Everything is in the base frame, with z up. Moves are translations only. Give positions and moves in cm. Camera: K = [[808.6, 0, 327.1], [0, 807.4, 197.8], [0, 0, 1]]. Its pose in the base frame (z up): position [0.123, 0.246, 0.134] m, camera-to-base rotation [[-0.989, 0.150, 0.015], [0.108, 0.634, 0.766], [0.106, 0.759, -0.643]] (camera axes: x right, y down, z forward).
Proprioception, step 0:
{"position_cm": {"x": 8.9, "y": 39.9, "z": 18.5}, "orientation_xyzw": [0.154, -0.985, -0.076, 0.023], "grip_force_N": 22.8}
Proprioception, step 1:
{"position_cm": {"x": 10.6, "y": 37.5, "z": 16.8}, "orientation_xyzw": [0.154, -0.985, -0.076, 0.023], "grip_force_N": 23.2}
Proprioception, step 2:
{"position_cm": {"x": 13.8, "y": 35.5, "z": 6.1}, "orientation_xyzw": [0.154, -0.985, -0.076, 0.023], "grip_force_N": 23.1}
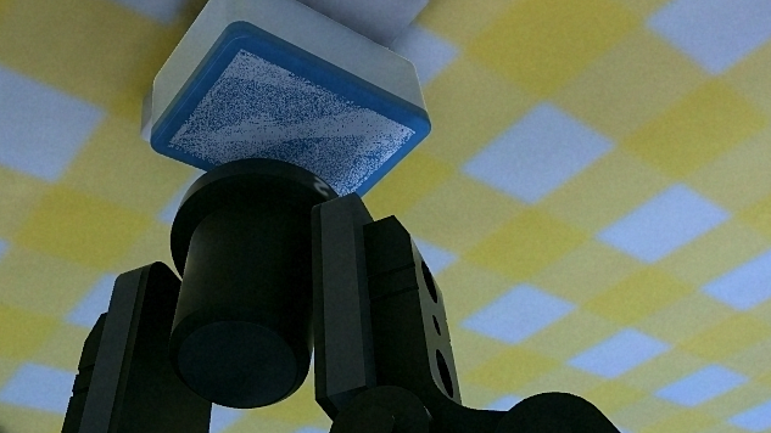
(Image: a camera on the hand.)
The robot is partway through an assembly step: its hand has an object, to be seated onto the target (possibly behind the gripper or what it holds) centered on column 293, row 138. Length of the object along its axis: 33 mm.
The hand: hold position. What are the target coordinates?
{"x": 13.8, "y": 35.5, "z": 6.1}
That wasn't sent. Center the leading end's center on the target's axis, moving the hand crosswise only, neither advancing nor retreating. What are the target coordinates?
{"x": 13.1, "y": 34.7, "z": 6.1}
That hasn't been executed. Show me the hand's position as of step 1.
{"x": 10.6, "y": 37.5, "z": 16.8}
